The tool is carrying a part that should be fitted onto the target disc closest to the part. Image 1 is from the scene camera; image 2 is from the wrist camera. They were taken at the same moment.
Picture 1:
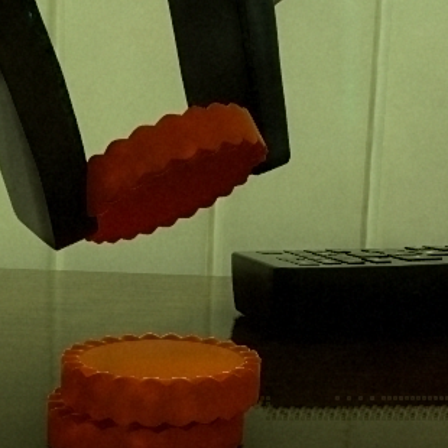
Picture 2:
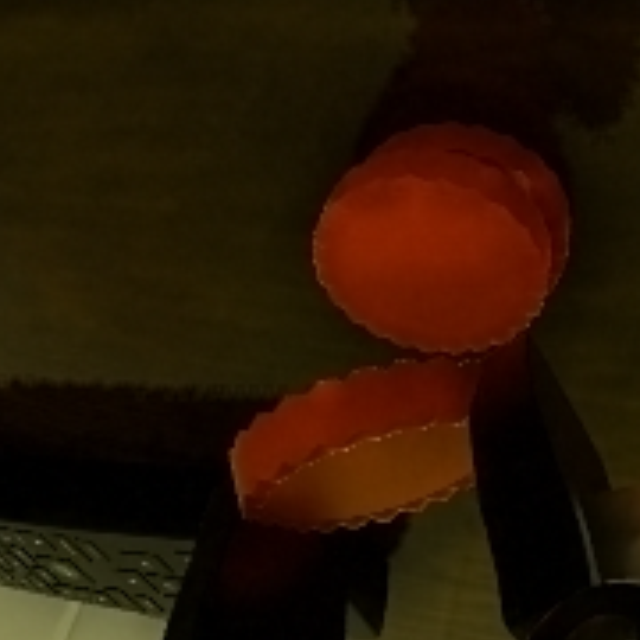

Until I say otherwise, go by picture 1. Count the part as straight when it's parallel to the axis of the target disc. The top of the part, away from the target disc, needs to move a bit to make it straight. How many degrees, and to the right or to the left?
27° to the right

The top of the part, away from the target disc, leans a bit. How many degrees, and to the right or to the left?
27° to the left

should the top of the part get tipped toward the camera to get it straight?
yes

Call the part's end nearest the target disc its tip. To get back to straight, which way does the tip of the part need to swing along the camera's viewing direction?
Away from the camera

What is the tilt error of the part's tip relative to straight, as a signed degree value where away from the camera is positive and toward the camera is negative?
-18°

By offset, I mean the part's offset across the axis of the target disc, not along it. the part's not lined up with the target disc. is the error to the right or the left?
to the right

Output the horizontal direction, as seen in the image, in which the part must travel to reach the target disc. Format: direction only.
left
